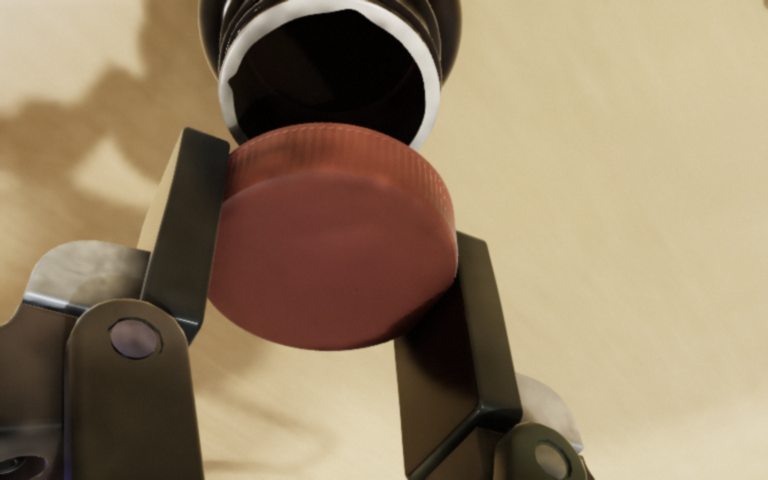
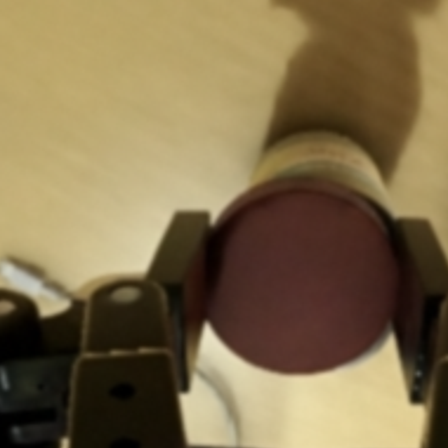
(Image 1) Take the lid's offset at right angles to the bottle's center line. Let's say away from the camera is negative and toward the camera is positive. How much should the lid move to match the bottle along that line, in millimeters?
+17 mm
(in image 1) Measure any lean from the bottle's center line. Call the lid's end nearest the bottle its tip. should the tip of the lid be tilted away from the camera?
yes
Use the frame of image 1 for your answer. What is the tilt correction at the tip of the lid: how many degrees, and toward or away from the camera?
3° away from the camera
